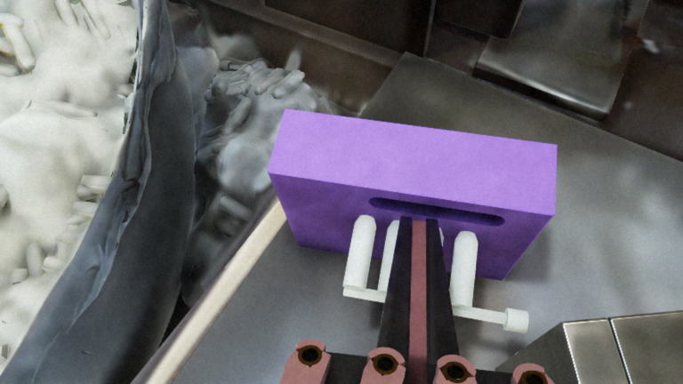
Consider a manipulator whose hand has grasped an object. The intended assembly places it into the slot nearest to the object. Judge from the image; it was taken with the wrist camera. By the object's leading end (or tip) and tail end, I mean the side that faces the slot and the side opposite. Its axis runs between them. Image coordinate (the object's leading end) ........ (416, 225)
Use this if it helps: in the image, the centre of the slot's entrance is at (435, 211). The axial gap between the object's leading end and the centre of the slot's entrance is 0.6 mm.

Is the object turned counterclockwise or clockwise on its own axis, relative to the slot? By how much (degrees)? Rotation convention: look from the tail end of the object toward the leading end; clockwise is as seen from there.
1° clockwise
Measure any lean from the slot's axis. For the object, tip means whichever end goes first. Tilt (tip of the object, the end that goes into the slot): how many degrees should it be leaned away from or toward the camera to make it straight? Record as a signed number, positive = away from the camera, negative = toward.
3°
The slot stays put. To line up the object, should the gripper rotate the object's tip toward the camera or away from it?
Rotate the tip 3° away from the camera.
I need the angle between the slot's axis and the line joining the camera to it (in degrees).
66
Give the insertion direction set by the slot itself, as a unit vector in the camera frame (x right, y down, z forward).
[0.20, -0.89, 0.41]
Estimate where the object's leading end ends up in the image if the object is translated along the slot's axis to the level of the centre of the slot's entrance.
(416, 224)
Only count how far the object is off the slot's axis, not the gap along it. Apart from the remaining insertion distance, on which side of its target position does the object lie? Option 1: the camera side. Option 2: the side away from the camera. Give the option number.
2
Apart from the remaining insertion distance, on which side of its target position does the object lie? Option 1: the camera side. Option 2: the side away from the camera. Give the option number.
2
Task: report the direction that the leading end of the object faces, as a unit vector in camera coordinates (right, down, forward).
[0.19, -0.91, 0.36]
